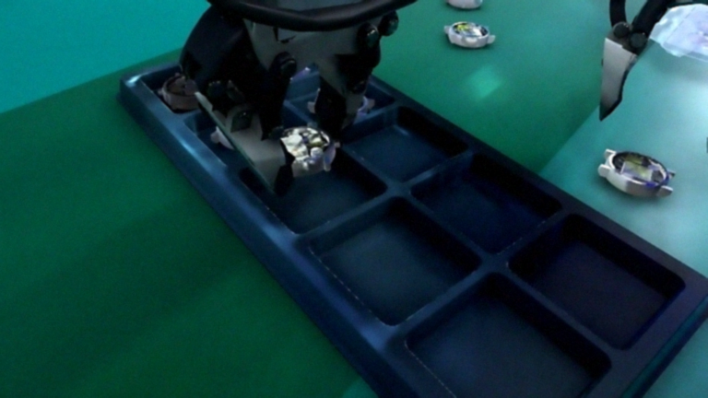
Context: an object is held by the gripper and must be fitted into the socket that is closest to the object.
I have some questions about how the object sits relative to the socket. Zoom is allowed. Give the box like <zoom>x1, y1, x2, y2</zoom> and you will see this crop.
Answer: <zoom>130, 10, 440, 320</zoom>
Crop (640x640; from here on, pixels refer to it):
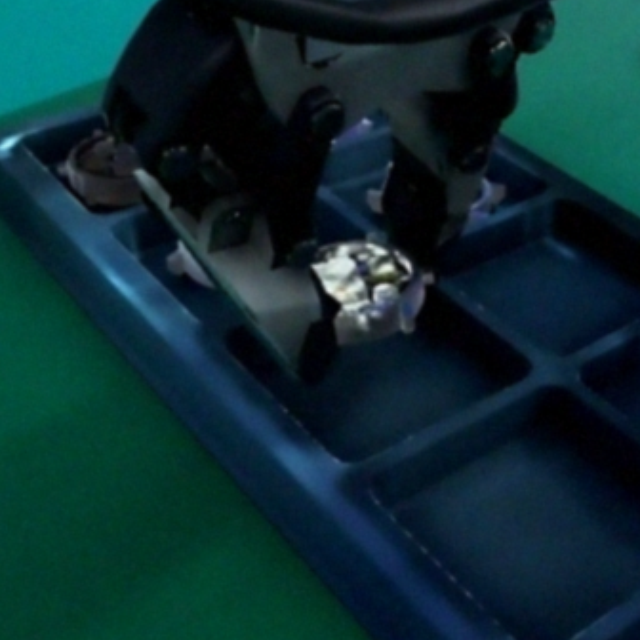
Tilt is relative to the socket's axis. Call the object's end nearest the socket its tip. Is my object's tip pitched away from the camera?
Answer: No.
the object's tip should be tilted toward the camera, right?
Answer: no
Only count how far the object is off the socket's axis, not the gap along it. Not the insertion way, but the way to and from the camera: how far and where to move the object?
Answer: 9 mm closer to the camera
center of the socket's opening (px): (376, 353)
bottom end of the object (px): (355, 306)
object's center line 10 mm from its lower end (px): (351, 275)
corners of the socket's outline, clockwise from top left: (213, 336), (401, 260), (541, 369), (345, 470)
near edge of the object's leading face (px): (354, 347)
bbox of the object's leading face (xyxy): [288, 269, 422, 347]
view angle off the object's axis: 55.5 degrees
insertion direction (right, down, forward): [-0.06, 0.75, 0.66]
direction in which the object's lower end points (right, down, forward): [0.05, 0.77, 0.64]
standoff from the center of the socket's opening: 9 mm
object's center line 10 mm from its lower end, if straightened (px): (355, 275)
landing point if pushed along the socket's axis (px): (355, 331)
